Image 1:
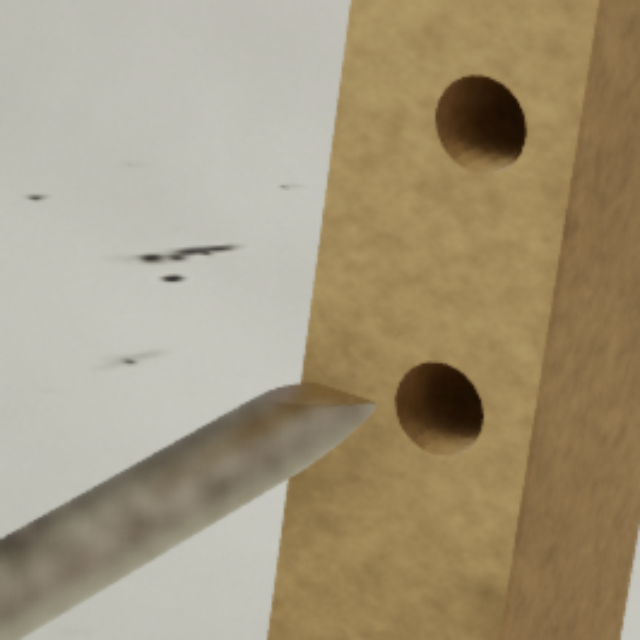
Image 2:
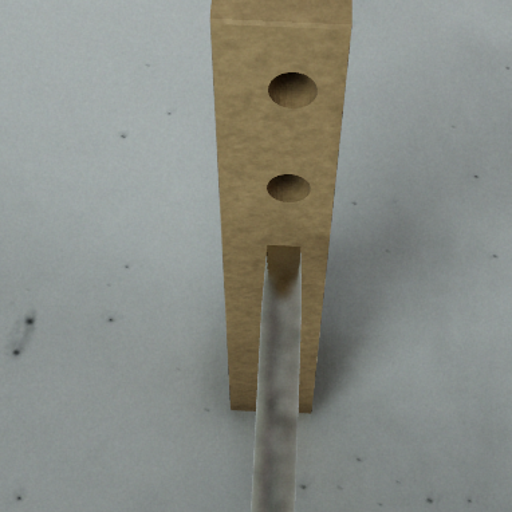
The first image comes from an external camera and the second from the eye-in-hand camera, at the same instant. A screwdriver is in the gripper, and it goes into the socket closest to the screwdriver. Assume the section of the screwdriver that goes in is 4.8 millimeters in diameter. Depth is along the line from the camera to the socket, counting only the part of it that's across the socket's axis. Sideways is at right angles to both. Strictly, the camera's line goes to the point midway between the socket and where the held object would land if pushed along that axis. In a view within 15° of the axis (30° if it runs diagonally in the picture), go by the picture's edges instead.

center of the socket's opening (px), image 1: [439, 409]
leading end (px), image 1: [343, 396]
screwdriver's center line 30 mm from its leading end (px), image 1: [66, 556]
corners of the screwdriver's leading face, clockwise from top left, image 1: [311, 375], [377, 396], [374, 417], [308, 396]
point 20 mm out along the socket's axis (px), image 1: [278, 509]
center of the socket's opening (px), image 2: [288, 188]
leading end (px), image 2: [283, 247]
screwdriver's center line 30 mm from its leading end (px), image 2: [274, 467]
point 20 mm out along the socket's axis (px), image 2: [283, 315]
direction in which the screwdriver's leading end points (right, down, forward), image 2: [0.03, -0.89, 0.46]
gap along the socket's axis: 13 mm
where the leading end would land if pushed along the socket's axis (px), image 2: [287, 165]
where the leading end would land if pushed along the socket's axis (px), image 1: [445, 336]
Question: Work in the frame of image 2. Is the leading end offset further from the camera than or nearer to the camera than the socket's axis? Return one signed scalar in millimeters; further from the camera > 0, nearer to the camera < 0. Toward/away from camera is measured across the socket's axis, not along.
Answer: -5
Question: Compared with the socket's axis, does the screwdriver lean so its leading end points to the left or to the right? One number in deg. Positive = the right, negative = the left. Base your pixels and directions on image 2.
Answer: 0
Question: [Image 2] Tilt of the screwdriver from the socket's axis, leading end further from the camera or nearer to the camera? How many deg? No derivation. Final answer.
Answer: 0 degrees
